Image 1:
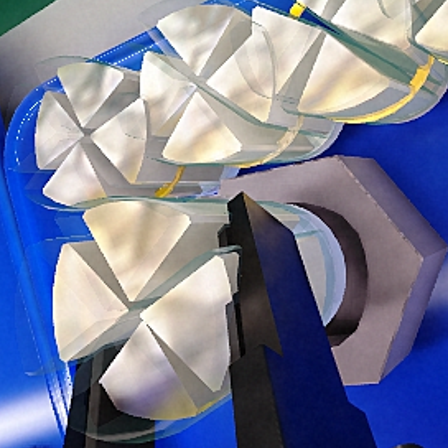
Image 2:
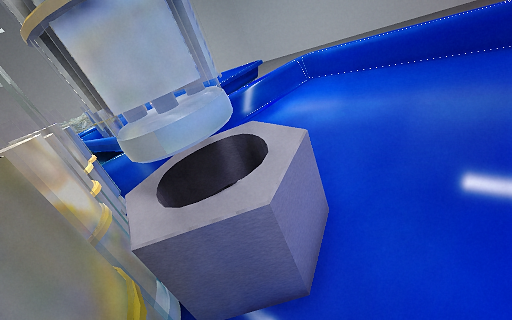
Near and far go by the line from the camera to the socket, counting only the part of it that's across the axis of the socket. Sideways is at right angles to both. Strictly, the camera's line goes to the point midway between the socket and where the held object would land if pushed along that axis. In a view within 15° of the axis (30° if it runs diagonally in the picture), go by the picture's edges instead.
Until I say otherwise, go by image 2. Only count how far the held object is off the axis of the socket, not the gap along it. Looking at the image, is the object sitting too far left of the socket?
Yes
